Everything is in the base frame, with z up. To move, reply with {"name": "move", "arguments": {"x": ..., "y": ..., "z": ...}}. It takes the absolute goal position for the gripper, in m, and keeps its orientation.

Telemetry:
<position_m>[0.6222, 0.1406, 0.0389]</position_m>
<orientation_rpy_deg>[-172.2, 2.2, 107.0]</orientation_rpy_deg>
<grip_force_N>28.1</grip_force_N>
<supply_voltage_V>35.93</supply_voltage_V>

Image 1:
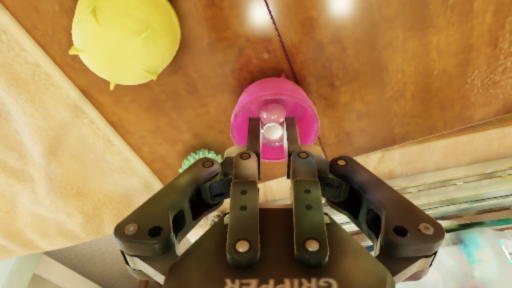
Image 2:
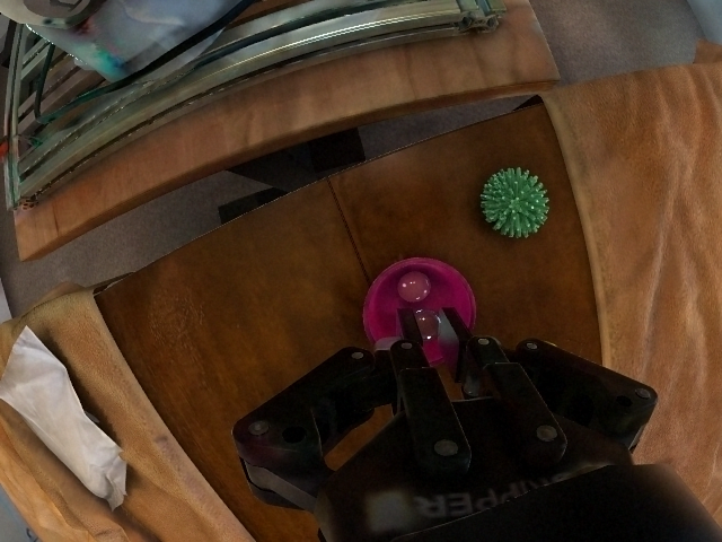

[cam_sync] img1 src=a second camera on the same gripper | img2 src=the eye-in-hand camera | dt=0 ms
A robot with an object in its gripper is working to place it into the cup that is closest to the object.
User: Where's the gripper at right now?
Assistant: [0.6222, 0.1406, 0.0389]
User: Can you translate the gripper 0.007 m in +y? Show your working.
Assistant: Now at [0.6222, 0.1406, 0.0389]
Move by [0.0000, 0.0070, 0.0000]
x: 0.6222 + 0.0000 = 0.6222
y: 0.1406 + 0.0070 = 0.1476
z: 0.0389 + 0.0000 = 0.0389
Answer: {"name": "move", "arguments": {"x": 0.6222, "y": 0.1476, "z": 0.0389}}
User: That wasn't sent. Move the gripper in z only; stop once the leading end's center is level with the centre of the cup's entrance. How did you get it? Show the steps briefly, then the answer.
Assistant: Now at [0.6222, 0.1406, 0.0389]
Move by [0.0000, 0.0000, -0.0023]
x: 0.6222 + 0.0000 = 0.6222
y: 0.1406 + 0.0000 = 0.1406
z: 0.0389 - 0.0023 = 0.0366
Answer: {"name": "move", "arguments": {"x": 0.6222, "y": 0.1406, "z": 0.0366}}
